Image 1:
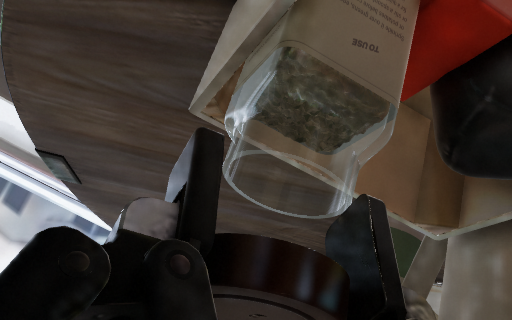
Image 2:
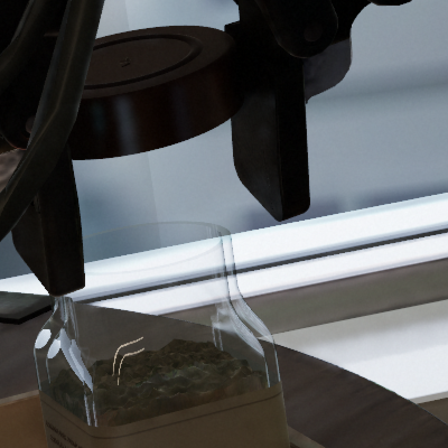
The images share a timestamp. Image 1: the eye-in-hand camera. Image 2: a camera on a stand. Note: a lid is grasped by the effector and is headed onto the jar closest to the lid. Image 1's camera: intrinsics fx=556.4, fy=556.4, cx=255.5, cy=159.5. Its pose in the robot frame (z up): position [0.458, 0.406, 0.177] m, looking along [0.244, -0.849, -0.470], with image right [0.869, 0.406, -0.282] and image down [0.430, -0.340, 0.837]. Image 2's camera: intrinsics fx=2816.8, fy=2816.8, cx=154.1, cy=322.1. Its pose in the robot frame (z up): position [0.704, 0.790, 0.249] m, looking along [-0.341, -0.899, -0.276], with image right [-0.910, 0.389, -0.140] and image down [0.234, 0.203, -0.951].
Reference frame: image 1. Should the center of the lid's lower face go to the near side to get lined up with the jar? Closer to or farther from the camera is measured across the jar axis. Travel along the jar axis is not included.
No
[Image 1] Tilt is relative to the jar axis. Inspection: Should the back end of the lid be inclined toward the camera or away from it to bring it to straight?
The back end should be inclined 2° away from the camera.
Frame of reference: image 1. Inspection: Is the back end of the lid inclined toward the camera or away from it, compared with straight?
The back end is inclined 2° toward the camera.
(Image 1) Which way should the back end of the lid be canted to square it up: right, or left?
It should be canted left.
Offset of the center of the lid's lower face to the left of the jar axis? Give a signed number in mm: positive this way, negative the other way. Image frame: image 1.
-0.4
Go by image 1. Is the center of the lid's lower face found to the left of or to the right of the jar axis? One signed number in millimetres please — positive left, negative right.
-0.4
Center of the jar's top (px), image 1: [285, 187]
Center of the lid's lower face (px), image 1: [263, 269]
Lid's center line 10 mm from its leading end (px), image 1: [256, 307]
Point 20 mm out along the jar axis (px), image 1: [266, 250]
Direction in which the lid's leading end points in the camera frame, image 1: [0.17, -0.85, 0.50]
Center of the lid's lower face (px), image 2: [136, 119]
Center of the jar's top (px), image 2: [137, 247]
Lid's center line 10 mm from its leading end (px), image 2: [126, 72]
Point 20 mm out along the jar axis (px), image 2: [123, 152]
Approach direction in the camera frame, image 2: [0.14, 0.95, 0.28]
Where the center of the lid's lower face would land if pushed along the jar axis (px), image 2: [155, 250]
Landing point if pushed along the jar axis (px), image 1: [290, 178]
